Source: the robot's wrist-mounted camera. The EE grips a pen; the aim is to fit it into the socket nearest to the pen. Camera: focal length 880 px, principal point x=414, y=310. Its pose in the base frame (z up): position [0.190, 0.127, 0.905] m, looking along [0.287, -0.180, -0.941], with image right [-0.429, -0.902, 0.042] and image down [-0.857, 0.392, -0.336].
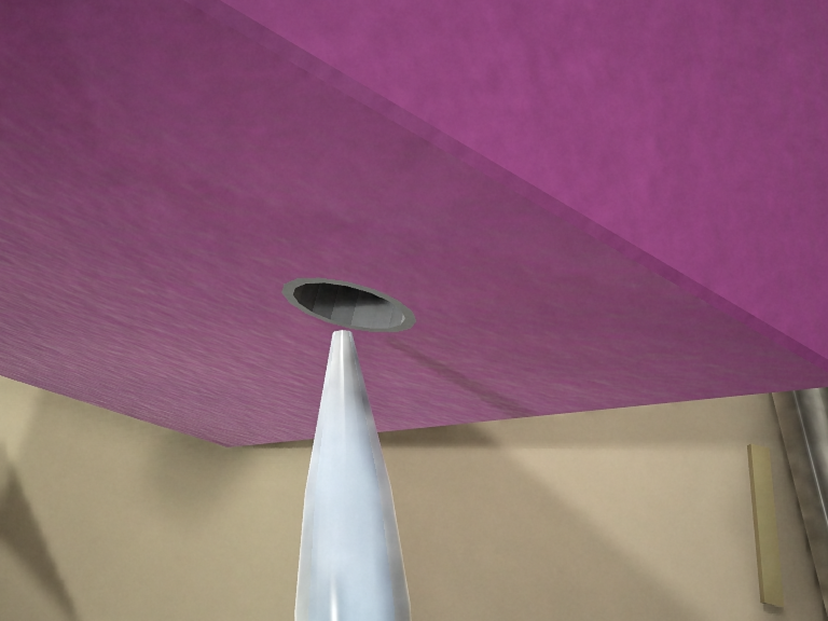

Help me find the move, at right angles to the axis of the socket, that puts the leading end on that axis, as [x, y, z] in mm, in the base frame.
[-0.1, -0.2, 2.1]
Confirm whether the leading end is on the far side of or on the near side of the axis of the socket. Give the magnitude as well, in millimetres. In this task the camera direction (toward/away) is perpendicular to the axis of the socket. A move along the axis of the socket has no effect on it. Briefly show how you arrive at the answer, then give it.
Leading end at x=342, y=333, socket at x=348, y=306
Gap along the axis ≈ 1.7 mm
Pushed straight in, it lands at x=346, y=314
Its miss has a component of 8.0 px to the far side
Scale that way ≈ 3.82 px/mm
Offset = 8.0 / 3.82 = 2.1 mm
Final answer: 2.1 mm to the far side
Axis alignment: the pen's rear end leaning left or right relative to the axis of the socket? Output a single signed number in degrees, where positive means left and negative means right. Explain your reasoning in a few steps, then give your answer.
Leading end at x=342, y=333
10 mm back along its center line: x=346, y=451
If it were straight, that would be at x=313, y=448
The difference has a component of 33.7 px right
At about 12.41 px/mm, that's 33.7 / 12.41 = 2.7 mm
Its rear end leans asin(2.7 / 10) = 16° that way, so its leading end points left
Final answer: -16
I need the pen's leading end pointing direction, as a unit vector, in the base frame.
[0.93, -0.37, 0.03]
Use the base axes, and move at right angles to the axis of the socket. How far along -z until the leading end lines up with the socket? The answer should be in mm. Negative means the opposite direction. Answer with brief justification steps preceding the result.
Move right ≈ 0.0 mm, along [-0.60, -0.79, -0.11]
Move to the far side ≈ -2.1 mm, along [0.07, 0.09, -0.99]
z: 0.0 × -0.11 + -2.1 × -0.99 = 2.1 mm
Final answer: -2.1
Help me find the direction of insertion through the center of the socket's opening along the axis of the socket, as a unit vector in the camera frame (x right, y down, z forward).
[0.21, -0.92, 0.34]
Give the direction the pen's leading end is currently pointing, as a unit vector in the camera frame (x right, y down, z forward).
[-0.06, -0.95, 0.30]
